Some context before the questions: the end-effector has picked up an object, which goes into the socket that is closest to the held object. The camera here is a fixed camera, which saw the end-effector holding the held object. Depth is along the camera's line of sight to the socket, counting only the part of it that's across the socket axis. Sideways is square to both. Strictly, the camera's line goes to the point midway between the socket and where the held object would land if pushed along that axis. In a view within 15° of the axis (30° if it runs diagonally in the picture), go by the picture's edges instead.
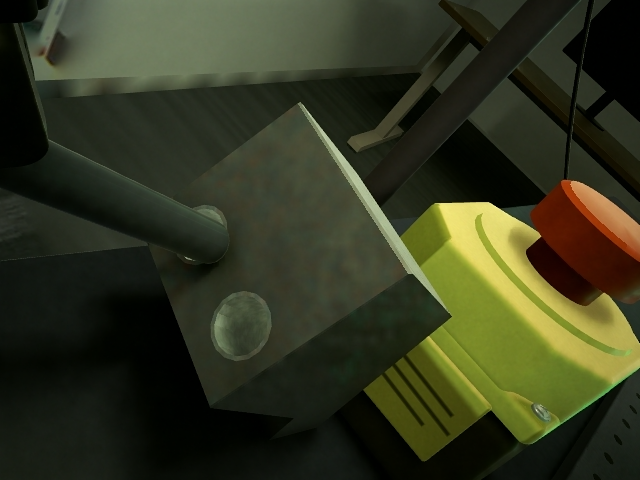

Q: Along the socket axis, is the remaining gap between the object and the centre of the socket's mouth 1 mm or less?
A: yes
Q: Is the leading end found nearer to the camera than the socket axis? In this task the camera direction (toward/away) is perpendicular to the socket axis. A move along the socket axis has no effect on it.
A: yes
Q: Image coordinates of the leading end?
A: (215, 244)
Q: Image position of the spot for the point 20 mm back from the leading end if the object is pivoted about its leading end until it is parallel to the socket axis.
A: (165, 215)
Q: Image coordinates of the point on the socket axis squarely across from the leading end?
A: (198, 233)
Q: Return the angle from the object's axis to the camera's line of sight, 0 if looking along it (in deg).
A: 42.1
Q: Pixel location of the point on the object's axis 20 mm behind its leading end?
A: (158, 220)
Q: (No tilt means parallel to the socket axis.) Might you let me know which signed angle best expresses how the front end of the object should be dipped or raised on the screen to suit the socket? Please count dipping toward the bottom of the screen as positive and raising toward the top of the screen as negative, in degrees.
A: +4.6°
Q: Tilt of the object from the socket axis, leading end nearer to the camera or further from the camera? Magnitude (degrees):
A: 3.3 degrees nearer
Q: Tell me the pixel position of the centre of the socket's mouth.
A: (199, 234)
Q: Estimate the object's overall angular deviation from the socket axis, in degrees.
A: 5.6
